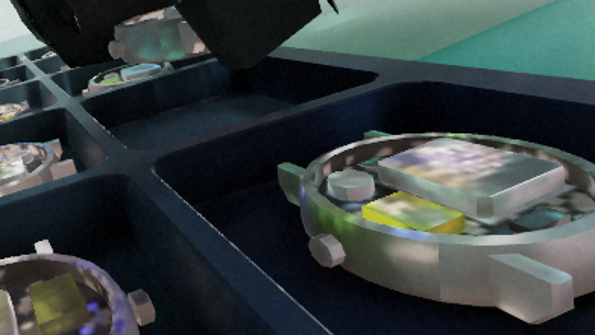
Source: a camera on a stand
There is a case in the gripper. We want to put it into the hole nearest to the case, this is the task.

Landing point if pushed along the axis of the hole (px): (203, 105)
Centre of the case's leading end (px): (193, 46)
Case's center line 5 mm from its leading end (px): (189, 27)
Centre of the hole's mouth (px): (201, 91)
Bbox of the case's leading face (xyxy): [123, 27, 270, 66]
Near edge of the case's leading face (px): (195, 59)
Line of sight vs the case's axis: 81.0°

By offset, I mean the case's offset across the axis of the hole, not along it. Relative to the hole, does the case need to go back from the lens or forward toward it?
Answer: Back from the lens, 13.7 mm.

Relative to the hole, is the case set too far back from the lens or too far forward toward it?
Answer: Too far forward toward the lens, 13.7 mm.
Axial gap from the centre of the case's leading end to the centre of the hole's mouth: 16.0 mm
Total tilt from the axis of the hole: 1.5°
